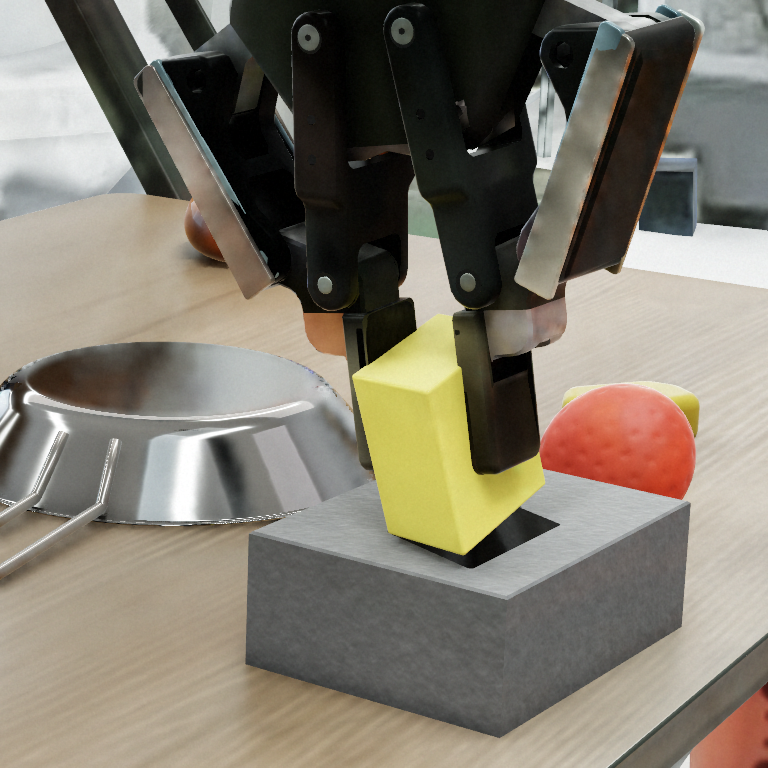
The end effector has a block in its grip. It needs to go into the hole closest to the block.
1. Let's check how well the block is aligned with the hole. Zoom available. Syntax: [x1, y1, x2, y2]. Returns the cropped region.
[240, 310, 640, 710]
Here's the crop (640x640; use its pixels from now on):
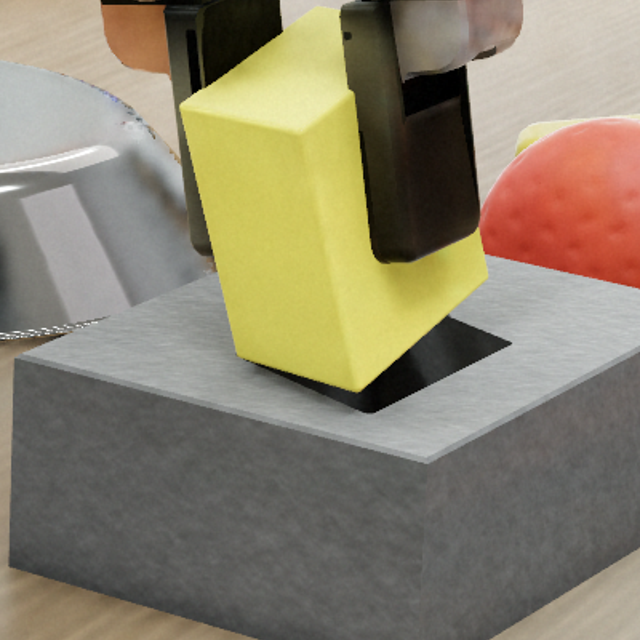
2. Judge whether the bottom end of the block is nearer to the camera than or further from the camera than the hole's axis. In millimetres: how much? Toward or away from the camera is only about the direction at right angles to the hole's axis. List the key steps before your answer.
Lower end at [364, 318], hole at [375, 349]
Gap along the axis ≈ 6.2 mm
Pushed straight in, it lands at [362, 358]
Its miss has a component of 10.5 px nearer to the camera
Scale that way ≈ 2.16 px/mm
Offset = 10.5 / 2.16 = 4.9 mm
So: 4.9 mm nearer
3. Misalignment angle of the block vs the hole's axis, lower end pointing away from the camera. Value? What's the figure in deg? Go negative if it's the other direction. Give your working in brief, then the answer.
If it were straight, the block would be seen about 72° from end-on
It's seen about 68° from end-on
Its rear end leans 72 - 68 = 4° nearer to the camera, so its lower end points further from the camera
So: 4
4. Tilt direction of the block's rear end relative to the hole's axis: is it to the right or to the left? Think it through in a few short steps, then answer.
Lower end at [364, 318]
30 mm back along its center line: [323, 130]
If it were straight, that would be at [374, 122]
The difference has a component of 50.6 px to the left
At about 6.91 px/mm, that's 50.6 / 6.91 = 7.3 mm
Its rear end leans asin(7.3 / 30) = 14° that way, so its lower end points to the right
So: left
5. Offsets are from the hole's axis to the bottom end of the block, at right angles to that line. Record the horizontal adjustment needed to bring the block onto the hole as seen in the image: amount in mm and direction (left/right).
1.8 mm right
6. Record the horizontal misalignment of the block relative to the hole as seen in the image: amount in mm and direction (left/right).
1.8 mm left
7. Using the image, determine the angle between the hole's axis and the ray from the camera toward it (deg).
71
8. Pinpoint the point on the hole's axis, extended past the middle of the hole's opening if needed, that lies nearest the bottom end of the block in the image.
[377, 309]
